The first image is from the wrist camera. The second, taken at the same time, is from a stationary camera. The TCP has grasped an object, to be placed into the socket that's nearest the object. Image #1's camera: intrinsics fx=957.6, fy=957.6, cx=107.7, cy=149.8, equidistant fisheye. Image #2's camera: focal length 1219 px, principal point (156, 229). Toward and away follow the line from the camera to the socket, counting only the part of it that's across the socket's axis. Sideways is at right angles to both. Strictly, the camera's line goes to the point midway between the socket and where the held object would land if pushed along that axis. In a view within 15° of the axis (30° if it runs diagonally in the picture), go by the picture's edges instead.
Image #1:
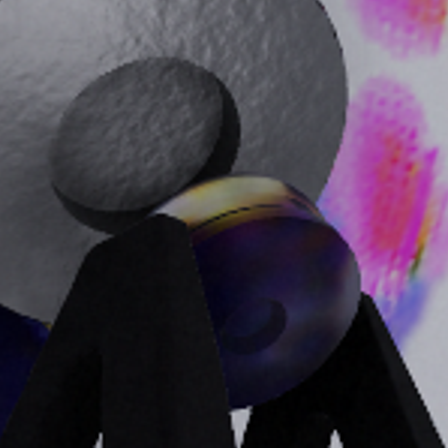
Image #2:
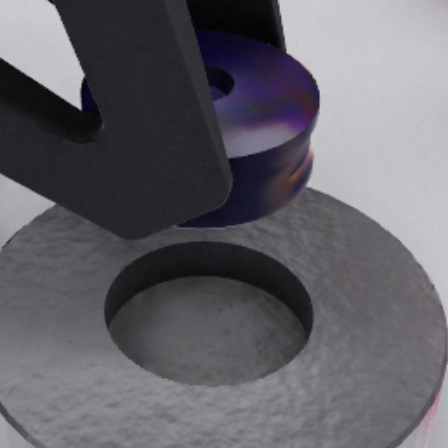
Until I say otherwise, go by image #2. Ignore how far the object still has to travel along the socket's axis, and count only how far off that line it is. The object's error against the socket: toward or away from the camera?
Toward

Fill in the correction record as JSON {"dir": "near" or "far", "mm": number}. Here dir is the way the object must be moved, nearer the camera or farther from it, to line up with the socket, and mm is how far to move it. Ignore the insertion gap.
{"dir": "far", "mm": 1.3}

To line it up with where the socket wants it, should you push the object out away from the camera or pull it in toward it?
Push out

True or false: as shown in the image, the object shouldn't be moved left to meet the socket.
True

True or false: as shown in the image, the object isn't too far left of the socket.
False

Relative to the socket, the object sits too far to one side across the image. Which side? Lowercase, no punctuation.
left
